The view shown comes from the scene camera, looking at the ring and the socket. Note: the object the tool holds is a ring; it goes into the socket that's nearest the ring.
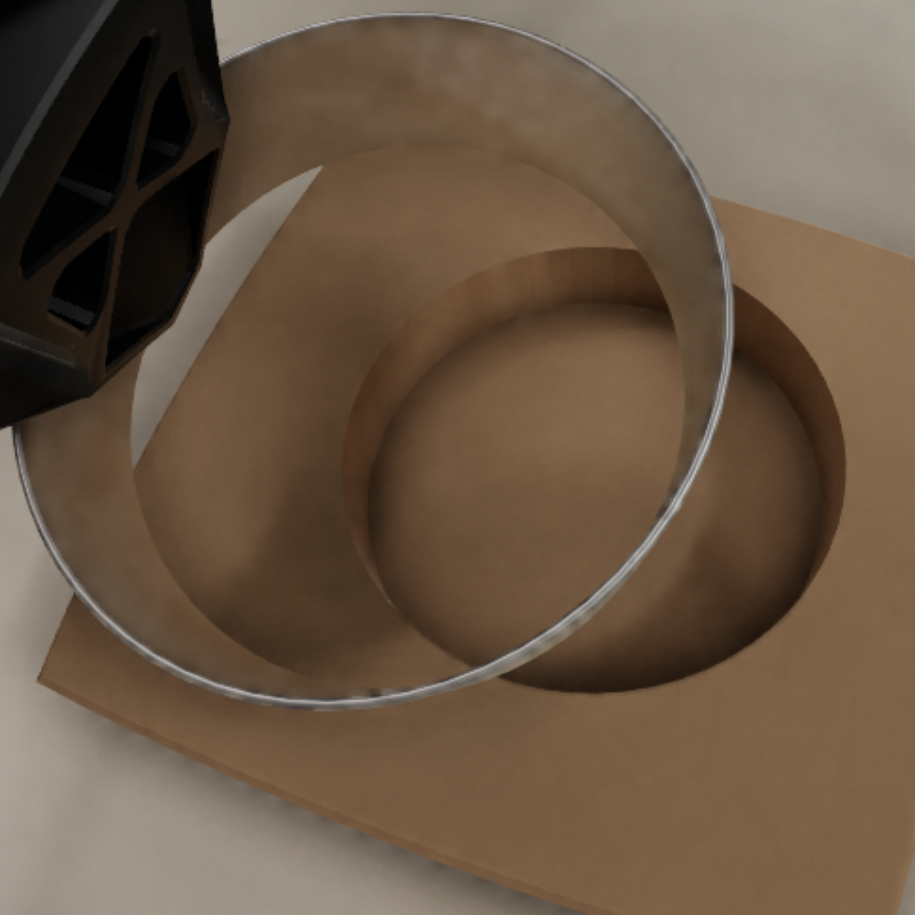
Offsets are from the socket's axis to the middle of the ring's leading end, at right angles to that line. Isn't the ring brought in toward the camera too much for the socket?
Yes

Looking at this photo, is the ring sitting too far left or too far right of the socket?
It's sitting too far left.

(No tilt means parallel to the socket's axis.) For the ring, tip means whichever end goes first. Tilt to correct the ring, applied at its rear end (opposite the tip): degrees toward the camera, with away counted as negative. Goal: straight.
-15°

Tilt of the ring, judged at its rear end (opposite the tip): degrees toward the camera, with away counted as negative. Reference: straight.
15°
